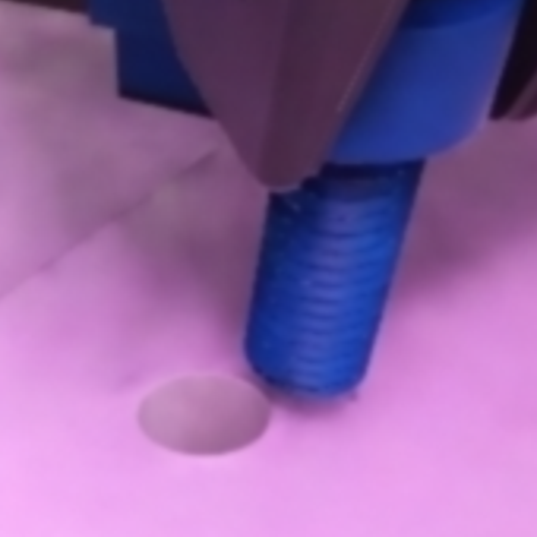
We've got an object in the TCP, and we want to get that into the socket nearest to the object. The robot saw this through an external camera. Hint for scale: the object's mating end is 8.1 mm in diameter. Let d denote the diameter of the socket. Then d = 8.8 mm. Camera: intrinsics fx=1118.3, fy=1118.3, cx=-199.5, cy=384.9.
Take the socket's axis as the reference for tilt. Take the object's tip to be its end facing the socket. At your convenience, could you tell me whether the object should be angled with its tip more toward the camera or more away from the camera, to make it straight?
Toward
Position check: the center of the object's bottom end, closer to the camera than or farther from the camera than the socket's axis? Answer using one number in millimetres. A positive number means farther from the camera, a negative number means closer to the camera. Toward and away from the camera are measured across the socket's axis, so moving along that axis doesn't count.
2
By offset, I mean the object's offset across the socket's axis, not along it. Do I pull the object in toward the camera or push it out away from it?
Pull it in toward the camera, 2 mm.
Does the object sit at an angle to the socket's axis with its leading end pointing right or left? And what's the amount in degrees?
Left, 6.1°
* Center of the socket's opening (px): (202, 411)
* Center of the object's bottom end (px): (304, 357)
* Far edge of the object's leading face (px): (303, 318)
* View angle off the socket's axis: 49.0°
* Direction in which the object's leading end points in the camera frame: [0.15, 0.70, 0.70]
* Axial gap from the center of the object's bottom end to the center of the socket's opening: 3 mm
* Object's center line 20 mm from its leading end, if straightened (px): (318, 92)
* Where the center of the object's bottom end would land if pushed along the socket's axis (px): (302, 394)
